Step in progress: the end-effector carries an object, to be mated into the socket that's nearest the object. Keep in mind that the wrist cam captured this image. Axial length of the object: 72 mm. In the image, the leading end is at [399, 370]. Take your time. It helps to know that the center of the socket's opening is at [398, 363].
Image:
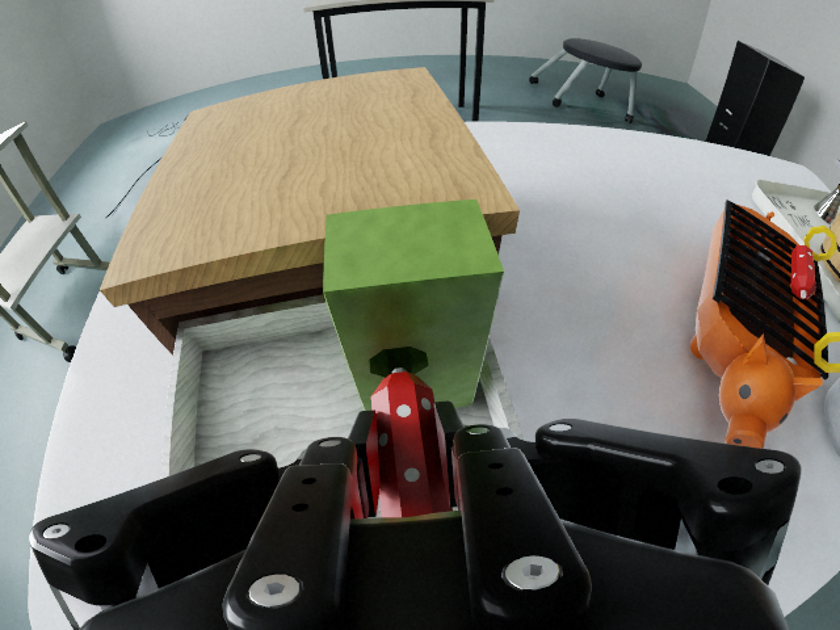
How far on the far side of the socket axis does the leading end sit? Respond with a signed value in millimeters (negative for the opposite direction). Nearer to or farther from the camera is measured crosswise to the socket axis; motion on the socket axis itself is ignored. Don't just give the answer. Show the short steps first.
Leading end at [399, 370], socket at [398, 363]
Gap along the axis ≈ 1.3 mm
Pushed straight in, it lands at [398, 367]
Its miss has a component of 4.2 px further from the camera
Scale that way ≈ 1.27 px/mm
Offset = 4.2 / 1.27 = 3.3 mm
Answer: 3.3
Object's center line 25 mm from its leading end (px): [406, 431]
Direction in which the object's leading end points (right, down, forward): [-0.13, -0.77, 0.62]
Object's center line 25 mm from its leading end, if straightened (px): [406, 432]
